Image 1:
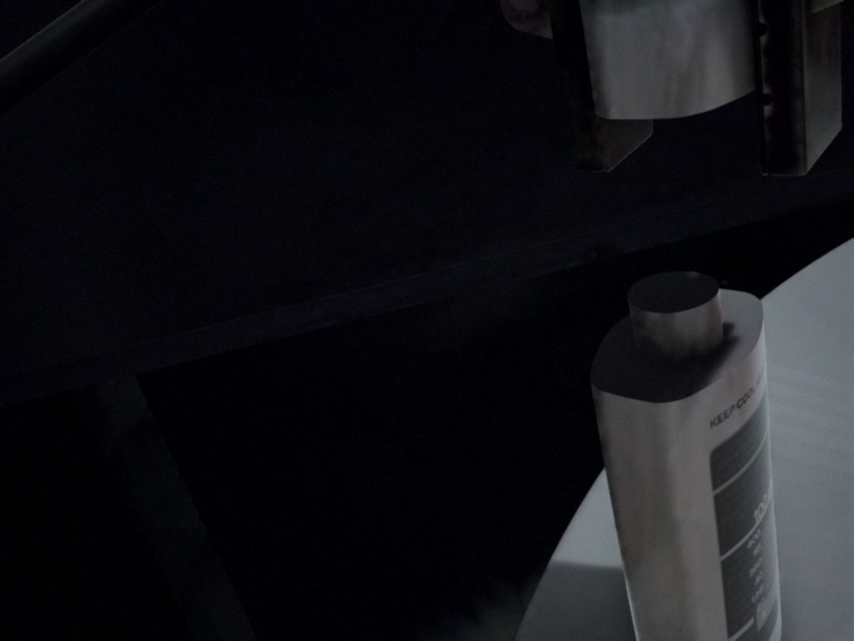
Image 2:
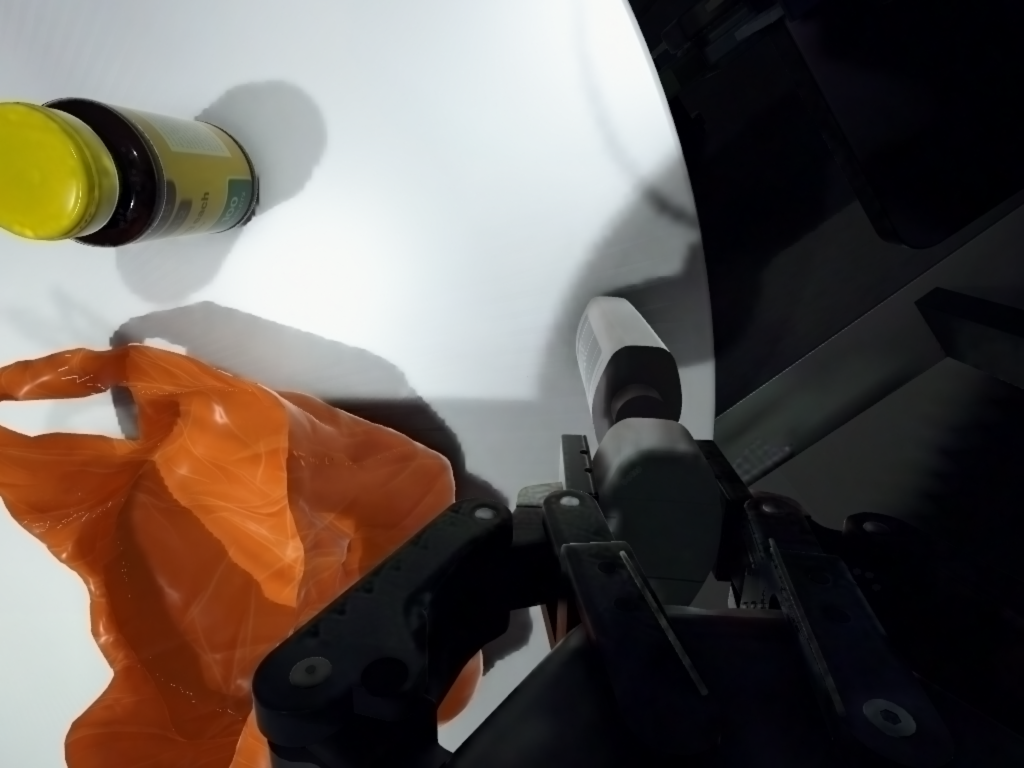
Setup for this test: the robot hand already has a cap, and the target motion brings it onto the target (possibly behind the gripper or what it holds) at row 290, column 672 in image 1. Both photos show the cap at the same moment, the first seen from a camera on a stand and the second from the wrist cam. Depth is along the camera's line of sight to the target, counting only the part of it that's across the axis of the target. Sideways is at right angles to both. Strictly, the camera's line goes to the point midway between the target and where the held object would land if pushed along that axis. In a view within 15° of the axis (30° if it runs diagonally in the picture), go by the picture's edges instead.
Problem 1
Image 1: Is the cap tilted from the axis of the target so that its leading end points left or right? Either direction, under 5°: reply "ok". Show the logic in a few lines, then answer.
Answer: Leading end at [698, 75]
10 mm back along its center line: [693, 18]
If it were straight, that would be at [694, 18]
The difference has a component of 0.4 px left
At about 6.11 px/mm, that's 0.4 / 6.11 = 0.1 mm
Its tail end leans asin(0.1 / 10) = 1° that way, so its leading end points right
=> ok
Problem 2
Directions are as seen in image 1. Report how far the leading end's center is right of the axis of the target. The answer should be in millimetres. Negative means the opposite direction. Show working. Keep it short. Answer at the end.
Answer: Leading end at [698, 75], target at [672, 290]
Gap along the axis ≈ 42.2 mm
Pushed straight on, it lands at [715, 282]
Its miss has a component of 43.7 px right
Scale that way ≈ 5.16 px/mm
Offset = 43.7 / 5.16 = 8.5 mm
=> 8.5
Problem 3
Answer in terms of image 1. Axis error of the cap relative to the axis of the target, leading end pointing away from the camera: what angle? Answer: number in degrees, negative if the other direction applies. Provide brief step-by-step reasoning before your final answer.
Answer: If it were straight, the cap would be seen about 75° from end-on
It's seen about 75° from end-on
Its tail end leans 75 - 75 = 0°
=> 0
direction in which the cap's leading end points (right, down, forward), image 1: [0.24, 0.86, 0.46]
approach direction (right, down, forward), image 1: [0.23, 0.86, 0.46]
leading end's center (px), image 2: [641, 496]
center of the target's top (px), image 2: [642, 420]
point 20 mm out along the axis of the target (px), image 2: [653, 445]
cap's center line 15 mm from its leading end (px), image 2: [651, 527]
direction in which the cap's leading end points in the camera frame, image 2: [0.04, -0.31, 0.95]
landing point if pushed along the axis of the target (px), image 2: [620, 433]
